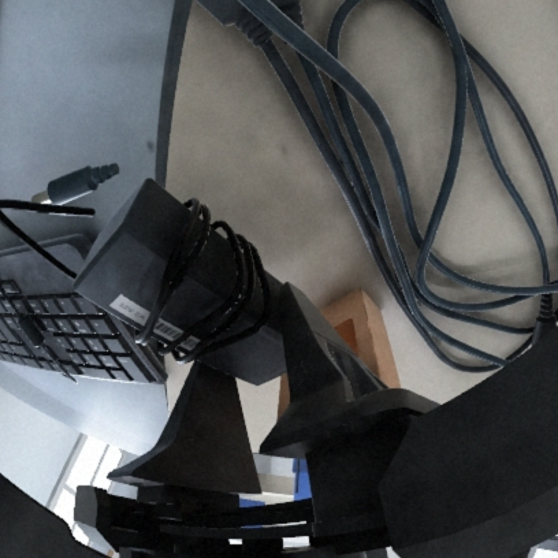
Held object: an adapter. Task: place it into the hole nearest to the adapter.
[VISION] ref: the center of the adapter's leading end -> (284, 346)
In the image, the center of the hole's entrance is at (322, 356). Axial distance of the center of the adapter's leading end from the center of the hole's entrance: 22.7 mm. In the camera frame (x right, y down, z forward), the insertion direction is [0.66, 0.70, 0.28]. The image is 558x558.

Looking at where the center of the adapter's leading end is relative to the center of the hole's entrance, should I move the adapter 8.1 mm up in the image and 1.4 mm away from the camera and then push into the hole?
Not yet. Tilt the adapter's tail end 7° up in the image and 12° away from the camera, pivoting on its leading end. Then make that move, and guide it straight in.
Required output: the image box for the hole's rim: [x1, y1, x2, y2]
[290, 316, 360, 395]
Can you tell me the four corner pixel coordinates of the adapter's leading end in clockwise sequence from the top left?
(253, 336), (310, 303), (323, 356), (257, 388)
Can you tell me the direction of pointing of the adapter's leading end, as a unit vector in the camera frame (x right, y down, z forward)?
[0.65, 0.58, 0.49]
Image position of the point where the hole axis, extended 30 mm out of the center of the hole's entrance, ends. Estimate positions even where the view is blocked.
(284, 323)
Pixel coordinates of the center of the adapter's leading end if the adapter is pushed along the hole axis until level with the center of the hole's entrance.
(313, 369)
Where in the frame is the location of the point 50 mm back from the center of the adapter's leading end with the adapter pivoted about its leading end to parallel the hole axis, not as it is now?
(204, 276)
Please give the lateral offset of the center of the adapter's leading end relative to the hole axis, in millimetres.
8.2 mm
